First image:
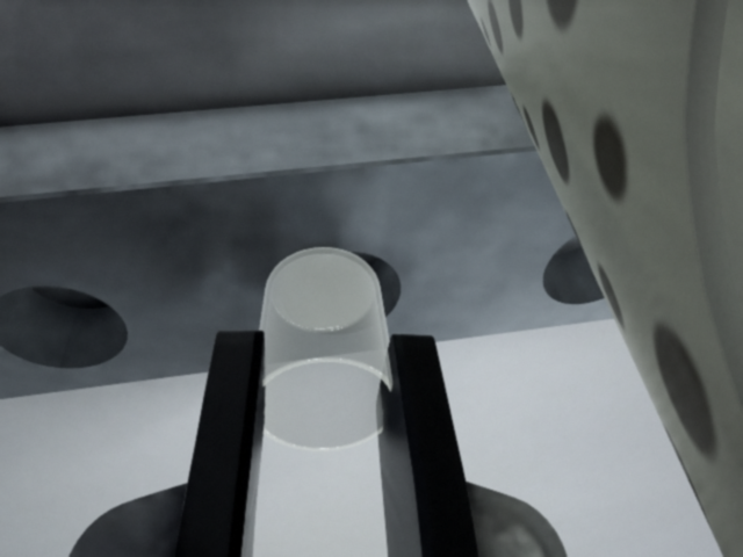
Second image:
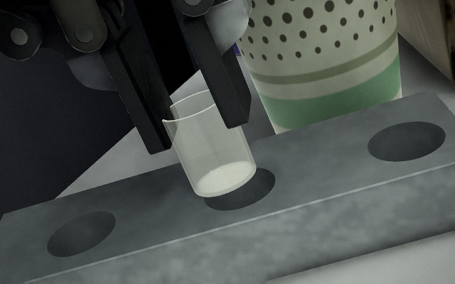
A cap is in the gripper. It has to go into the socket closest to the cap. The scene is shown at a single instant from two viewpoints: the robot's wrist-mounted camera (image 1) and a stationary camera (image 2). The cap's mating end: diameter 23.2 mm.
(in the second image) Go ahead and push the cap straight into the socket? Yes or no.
No. Swing the cap's tail end 3° to the right and 6° nearer to the camera, pivoting on its leading end. Move the cap 3 mm to the right and 5 mm nearer to the camera. Then slide it straight in.
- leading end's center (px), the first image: [323, 290]
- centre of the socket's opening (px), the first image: [342, 296]
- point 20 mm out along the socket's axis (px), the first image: [355, 375]
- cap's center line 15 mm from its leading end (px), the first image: [324, 345]
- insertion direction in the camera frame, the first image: [-0.15, -0.69, 0.70]
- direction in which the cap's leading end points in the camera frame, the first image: [-0.08, -0.63, 0.77]
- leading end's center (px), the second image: [226, 180]
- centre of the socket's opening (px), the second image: [239, 188]
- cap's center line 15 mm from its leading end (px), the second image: [209, 141]
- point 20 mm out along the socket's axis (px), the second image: [221, 136]
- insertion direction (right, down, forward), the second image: [0.29, 0.85, 0.44]
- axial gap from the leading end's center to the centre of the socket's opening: 2 mm
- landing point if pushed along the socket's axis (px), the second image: [227, 184]
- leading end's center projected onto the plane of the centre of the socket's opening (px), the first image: [322, 284]
